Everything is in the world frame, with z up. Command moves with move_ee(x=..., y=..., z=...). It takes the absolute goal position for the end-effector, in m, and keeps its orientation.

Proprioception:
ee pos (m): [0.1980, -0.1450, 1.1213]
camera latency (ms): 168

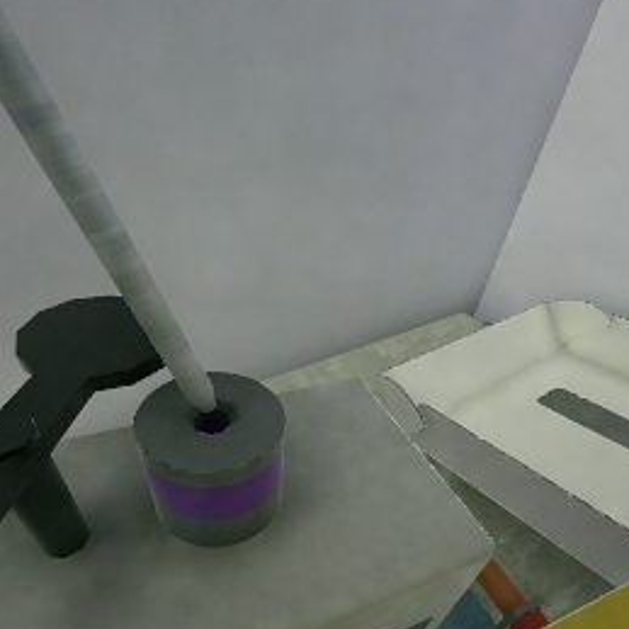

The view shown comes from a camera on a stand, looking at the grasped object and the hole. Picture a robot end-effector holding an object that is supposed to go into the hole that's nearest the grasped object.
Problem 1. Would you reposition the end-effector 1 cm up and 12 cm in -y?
move_ee(x=0.1980, y=-0.2650, z=1.1313)
